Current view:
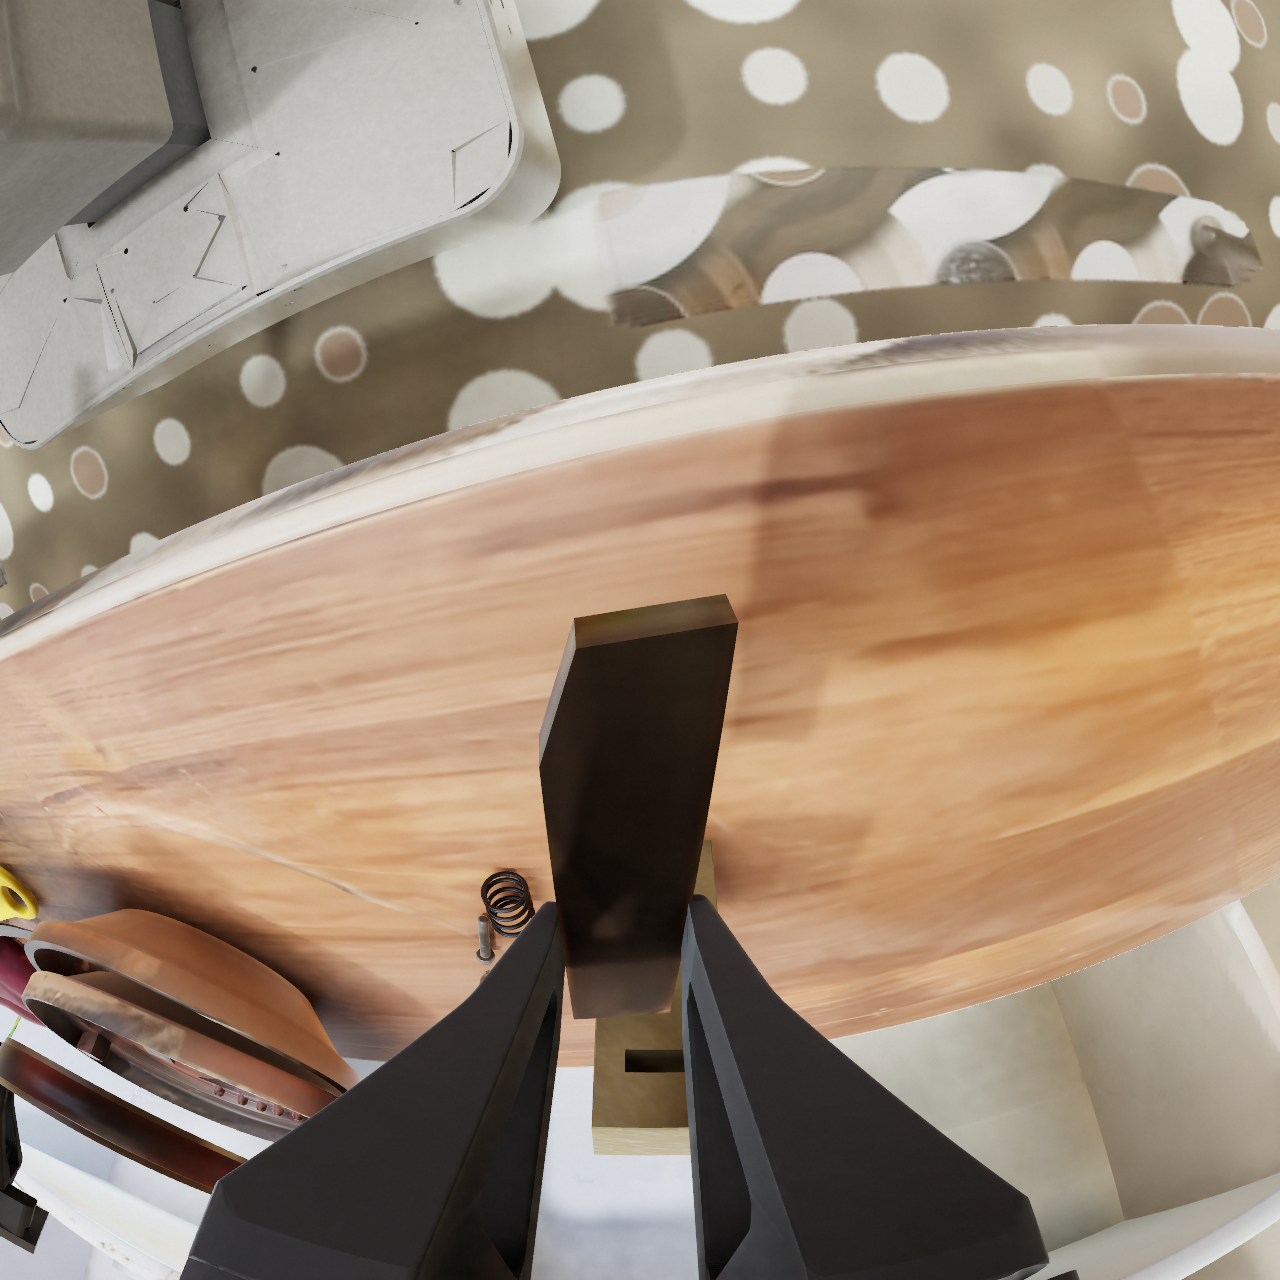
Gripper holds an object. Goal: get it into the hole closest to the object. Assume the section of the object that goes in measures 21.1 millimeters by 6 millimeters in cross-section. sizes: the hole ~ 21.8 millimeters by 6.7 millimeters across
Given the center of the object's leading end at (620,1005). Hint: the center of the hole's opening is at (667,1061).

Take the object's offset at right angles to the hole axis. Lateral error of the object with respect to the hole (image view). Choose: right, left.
Left

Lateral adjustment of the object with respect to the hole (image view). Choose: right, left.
Right

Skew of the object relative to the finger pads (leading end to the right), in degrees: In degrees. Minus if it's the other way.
-0.4

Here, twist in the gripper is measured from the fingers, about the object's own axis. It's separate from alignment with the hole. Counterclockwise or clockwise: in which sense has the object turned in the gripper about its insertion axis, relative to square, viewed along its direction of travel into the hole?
Counterclockwise

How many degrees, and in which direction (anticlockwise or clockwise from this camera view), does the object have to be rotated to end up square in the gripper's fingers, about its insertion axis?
7.5°, clockwise

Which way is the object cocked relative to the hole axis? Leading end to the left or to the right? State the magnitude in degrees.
0.6 degrees right

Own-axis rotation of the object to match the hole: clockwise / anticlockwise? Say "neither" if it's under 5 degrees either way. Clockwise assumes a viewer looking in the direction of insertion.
clockwise

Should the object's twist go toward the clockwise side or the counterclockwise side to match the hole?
clockwise
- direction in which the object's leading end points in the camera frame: [-0.04, 0.83, 0.56]
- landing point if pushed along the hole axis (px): (617,1053)
